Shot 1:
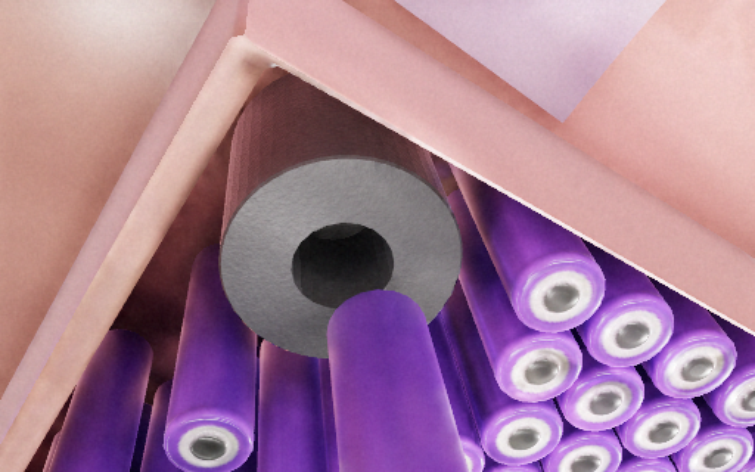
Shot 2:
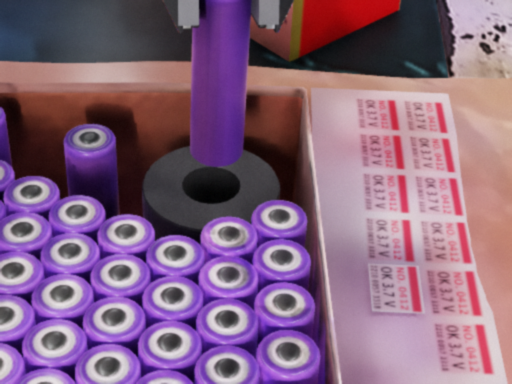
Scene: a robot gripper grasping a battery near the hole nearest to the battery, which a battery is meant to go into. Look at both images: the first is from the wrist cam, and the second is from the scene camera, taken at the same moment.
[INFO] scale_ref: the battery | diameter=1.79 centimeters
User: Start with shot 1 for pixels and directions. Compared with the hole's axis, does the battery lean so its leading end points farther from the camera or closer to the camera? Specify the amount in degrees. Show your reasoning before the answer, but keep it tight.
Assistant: Leading end at [376, 327]
30 mm back along its center line: [400, 453]
If it were straight, that would be at [399, 455]
The difference has a component of 2.5 px closer to the camera
At about 4.66 px/mm, that's 2.5 / 4.66 = 0.5 mm
Its rear end leans asin(0.5 / 30) = 1° that way, so its leading end points farther from the camera
So: 1° farther

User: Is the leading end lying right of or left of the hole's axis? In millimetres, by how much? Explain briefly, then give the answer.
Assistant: Leading end at [376, 327], hole at [343, 267]
Gap along the axis ≈ 18.2 mm
Pushed straight in, it lands at [365, 270]
Its miss has a component of 21.9 px right
Scale that way ≈ 4.98 px/mm
Offset = 21.9 / 4.98 = 4.4 mm
So: 4.4 mm right

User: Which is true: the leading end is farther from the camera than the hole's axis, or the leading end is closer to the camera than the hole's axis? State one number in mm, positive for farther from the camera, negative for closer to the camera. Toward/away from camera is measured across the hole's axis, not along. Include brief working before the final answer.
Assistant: Shot 1: leading end at [376, 327], hole at [343, 267]
Shot 2: leading end at [216, 152], hole at [211, 184]
Let g be the gap along the axis, d the offset away from shot 1's camera, and s the offset to the right in shot 1
s ≈ 4.4 mm
In shot 1 it looks 11.6 mm out along the axis: 0.57 g + 0.82 d - 0.02 s = 11.6
In shot 2 it looks 11.2 mm out along the axis: 0.77 g - 0.41 d - 0.48 s = 11.2
Solving: g = 18.2 mm, d = 1.6 mm
So: 1.6
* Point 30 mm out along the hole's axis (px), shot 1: [357, 368]
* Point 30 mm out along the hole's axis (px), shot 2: [212, 115]
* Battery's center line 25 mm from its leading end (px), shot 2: [218, 90]
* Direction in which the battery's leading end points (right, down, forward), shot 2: [-0.06, 0.78, 0.63]
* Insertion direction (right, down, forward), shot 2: [-0.04, 0.77, 0.64]
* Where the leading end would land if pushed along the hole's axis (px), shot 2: [215, 193]

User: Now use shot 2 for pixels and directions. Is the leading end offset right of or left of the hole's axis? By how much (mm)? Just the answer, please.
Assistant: 1.5 mm right
